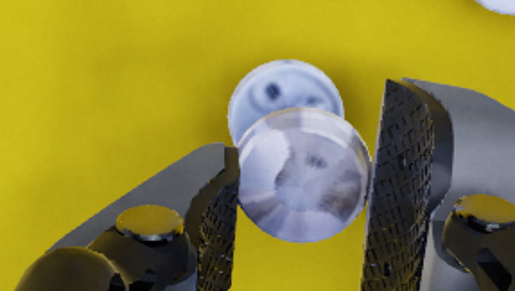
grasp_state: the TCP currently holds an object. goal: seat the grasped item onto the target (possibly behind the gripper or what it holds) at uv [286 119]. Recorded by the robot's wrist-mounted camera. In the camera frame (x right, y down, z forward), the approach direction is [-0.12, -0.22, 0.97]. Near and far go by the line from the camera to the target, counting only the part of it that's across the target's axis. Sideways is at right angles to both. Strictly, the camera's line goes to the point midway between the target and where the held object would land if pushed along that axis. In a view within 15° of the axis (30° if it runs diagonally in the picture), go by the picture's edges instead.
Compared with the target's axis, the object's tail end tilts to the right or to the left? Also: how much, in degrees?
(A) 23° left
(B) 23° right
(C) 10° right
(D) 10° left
D
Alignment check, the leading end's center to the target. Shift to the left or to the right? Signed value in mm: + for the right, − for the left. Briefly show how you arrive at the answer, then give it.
Leading end at (301, 170), target at (286, 119)
Gap along the axis ≈ 29.0 mm
Pushed straight on, it lands at (281, 123)
Its miss has a component of 6.8 px to the left
Scale that way ≈ 4.51 px/mm
Offset = 6.8 / 4.51 = 1.5 mm
So: 1.5
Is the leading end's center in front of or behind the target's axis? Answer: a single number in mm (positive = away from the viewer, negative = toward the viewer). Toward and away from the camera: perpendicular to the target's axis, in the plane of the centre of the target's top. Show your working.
Leading end at (301, 170), target at (286, 119)
Gap along the axis ≈ 29.0 mm
Pushed straight on, it lands at (281, 123)
Its miss has a component of 1.5 px away from the viewer
Scale that way ≈ 4.28 px/mm
Offset = 1.5 / 4.28 = 0.4 mm
So: 0.4
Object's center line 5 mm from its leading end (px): (301, 182)
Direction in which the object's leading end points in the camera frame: [0.03, -0.31, 0.95]
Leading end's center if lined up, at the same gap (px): (308, 165)
